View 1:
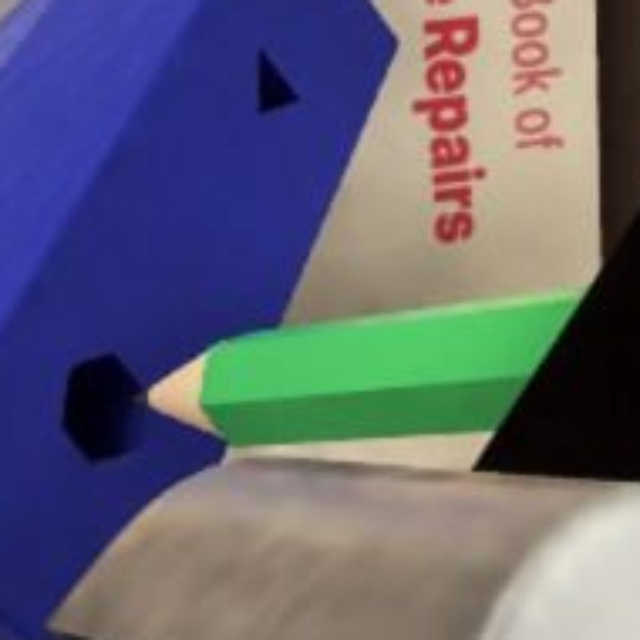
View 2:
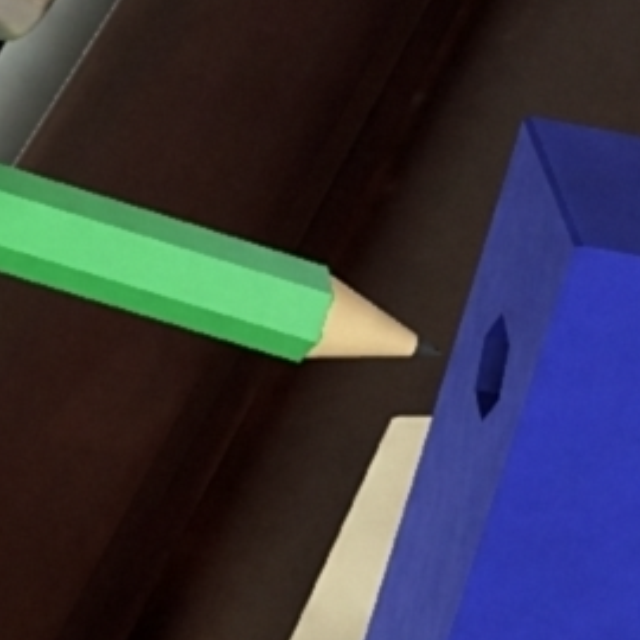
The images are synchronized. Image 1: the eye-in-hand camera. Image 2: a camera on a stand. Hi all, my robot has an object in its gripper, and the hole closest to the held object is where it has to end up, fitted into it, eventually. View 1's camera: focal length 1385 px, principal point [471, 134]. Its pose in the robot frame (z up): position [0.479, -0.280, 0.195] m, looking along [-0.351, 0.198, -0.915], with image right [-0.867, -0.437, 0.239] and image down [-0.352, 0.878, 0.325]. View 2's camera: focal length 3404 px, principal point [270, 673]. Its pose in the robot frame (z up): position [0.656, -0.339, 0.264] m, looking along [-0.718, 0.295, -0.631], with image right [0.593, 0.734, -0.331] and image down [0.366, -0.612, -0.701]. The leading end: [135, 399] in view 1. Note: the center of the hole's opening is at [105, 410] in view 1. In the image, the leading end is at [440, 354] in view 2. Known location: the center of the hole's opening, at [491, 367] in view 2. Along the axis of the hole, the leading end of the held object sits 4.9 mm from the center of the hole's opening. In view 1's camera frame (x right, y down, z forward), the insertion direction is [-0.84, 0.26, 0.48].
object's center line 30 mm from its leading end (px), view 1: [457, 367]
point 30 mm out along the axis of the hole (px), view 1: [438, 334]
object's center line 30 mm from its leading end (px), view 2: [92, 246]
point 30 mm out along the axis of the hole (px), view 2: [131, 306]
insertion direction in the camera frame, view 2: [0.97, 0.14, 0.22]
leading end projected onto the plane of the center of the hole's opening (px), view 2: [498, 363]
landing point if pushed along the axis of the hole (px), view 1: [87, 410]

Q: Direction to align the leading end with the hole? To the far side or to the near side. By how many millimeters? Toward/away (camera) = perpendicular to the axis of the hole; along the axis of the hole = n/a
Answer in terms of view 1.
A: far side, 2 mm

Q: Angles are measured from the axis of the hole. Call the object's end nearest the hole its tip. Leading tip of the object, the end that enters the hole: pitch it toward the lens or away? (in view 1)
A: Toward the lens

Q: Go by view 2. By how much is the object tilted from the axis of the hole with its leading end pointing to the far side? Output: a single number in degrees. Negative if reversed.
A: 6

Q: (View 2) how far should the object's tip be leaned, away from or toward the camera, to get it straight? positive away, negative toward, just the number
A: -6°
